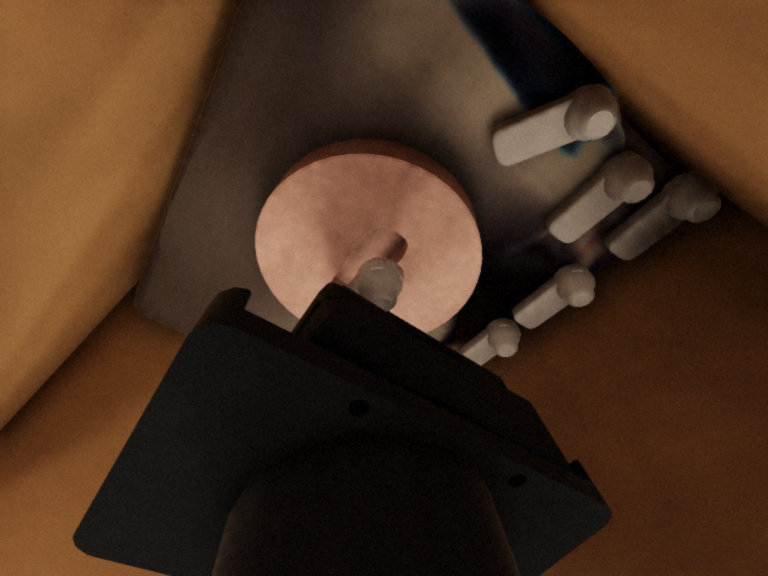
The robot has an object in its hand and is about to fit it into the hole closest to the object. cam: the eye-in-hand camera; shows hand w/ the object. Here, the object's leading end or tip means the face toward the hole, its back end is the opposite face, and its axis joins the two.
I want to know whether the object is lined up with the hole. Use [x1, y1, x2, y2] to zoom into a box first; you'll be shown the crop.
[270, 170, 450, 350]
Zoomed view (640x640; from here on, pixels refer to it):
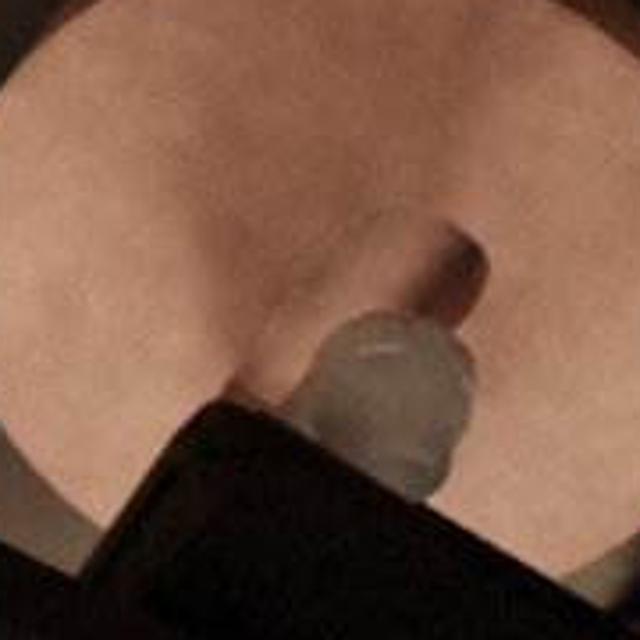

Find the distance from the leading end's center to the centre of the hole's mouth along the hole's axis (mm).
19.2 mm

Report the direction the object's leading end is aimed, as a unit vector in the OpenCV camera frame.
[-0.03, -0.72, 0.69]

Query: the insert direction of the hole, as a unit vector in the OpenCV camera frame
[0.07, -0.63, 0.78]

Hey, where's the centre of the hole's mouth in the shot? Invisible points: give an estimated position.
(346, 342)

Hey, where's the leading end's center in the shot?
(329, 430)

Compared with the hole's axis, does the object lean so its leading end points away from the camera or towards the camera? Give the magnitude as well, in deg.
towards, 6 degrees

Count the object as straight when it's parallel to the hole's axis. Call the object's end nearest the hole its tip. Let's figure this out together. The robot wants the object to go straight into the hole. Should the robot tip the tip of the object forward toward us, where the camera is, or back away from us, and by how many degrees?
Back away from us, 6 degrees.

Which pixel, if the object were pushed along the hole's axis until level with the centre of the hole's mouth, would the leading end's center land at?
(344, 342)

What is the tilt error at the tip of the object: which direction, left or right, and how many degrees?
Left, 7°

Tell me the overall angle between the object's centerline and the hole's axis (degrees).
9 degrees
